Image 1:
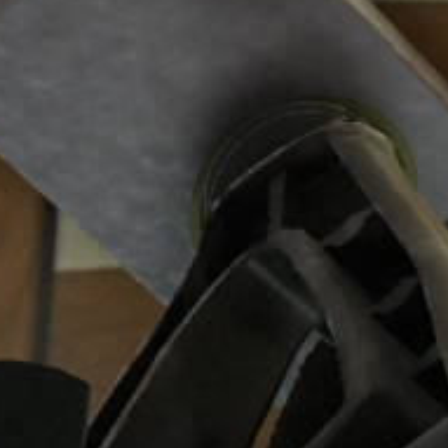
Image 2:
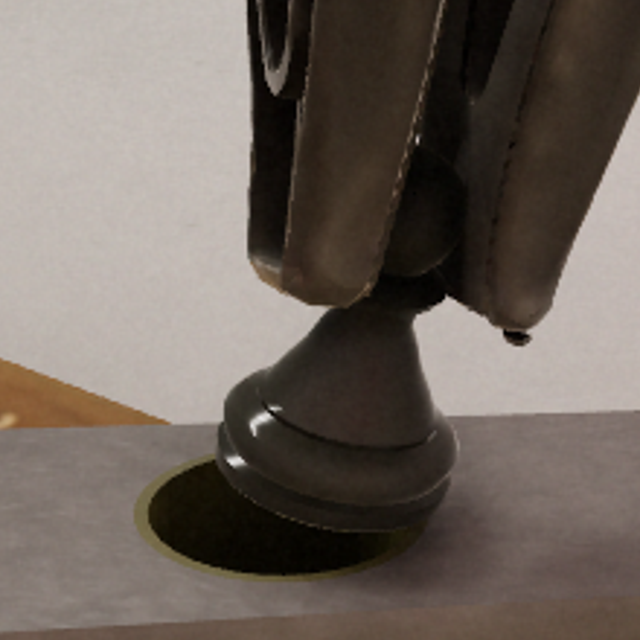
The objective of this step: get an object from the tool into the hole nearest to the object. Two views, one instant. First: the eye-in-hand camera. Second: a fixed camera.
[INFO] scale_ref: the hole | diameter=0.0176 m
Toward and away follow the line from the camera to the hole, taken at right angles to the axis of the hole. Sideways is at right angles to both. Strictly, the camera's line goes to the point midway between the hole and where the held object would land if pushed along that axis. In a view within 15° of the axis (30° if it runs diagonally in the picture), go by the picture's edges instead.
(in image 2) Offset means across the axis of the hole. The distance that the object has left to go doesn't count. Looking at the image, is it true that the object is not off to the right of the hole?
No

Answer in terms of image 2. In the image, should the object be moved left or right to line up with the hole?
Left

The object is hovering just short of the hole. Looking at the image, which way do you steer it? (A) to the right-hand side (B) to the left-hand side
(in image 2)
B

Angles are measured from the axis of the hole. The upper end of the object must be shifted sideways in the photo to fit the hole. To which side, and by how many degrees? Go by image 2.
Left, 10°
